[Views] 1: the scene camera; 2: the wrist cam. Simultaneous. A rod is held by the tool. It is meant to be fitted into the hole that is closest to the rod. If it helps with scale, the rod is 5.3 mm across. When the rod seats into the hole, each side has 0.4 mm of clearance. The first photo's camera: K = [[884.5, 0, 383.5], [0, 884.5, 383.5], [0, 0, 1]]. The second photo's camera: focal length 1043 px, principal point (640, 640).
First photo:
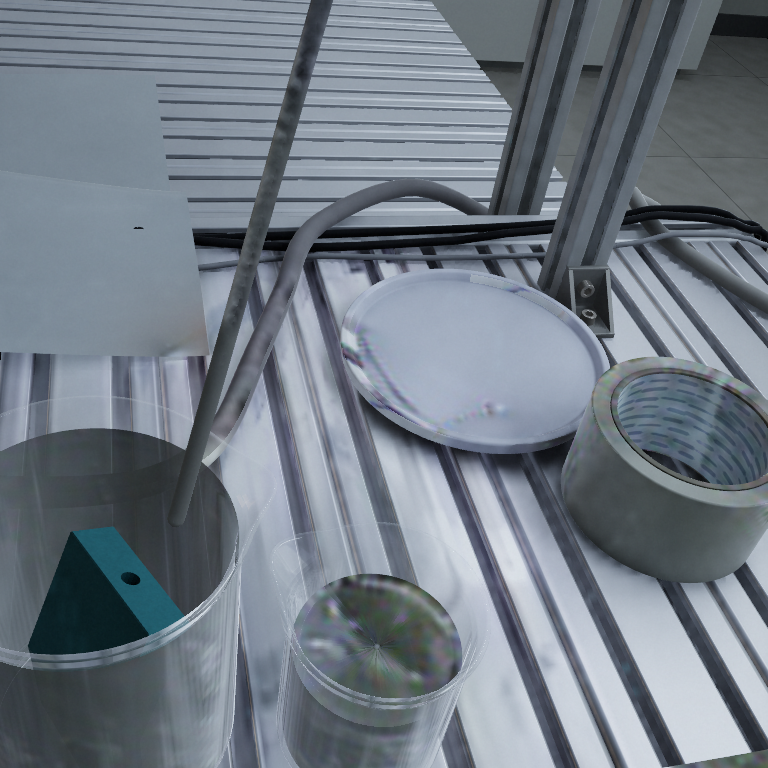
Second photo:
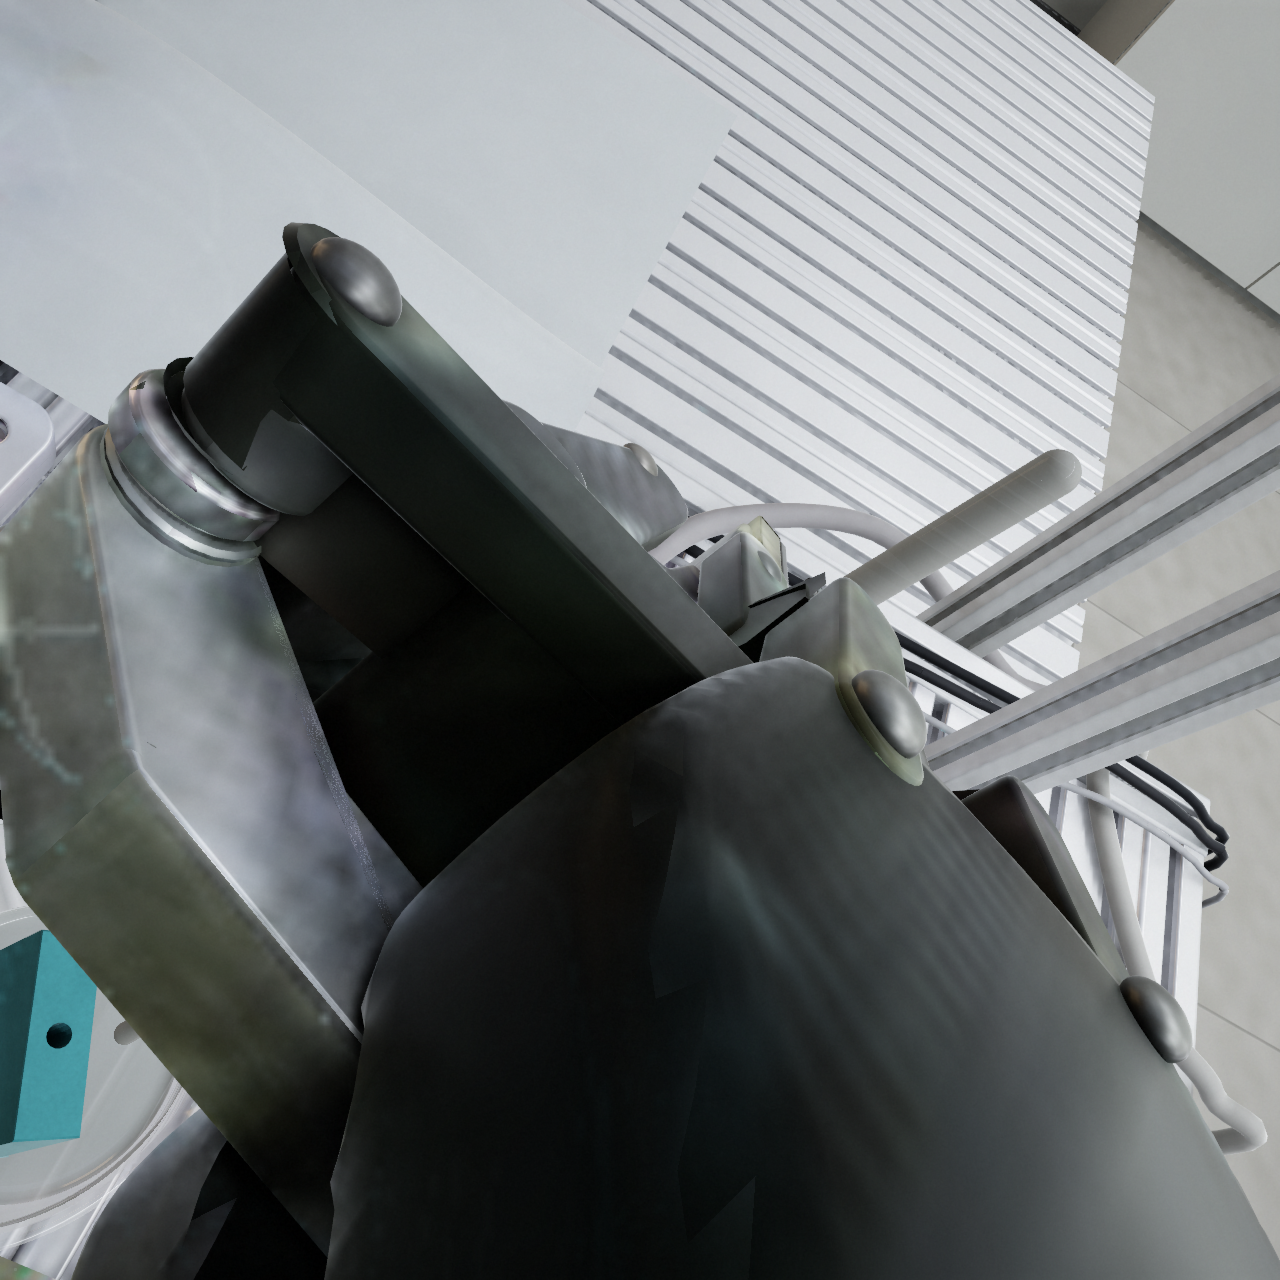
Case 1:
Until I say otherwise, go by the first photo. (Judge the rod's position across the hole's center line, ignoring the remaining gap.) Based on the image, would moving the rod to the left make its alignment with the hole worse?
No
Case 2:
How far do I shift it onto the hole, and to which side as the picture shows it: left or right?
6.1 mm to the left
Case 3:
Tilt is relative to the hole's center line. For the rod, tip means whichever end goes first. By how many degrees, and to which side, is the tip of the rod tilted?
6° to the right
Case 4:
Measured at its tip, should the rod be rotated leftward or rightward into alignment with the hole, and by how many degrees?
Leftward, 6°
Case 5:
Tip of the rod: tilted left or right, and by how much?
Right by 6°
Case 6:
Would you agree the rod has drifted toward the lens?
No
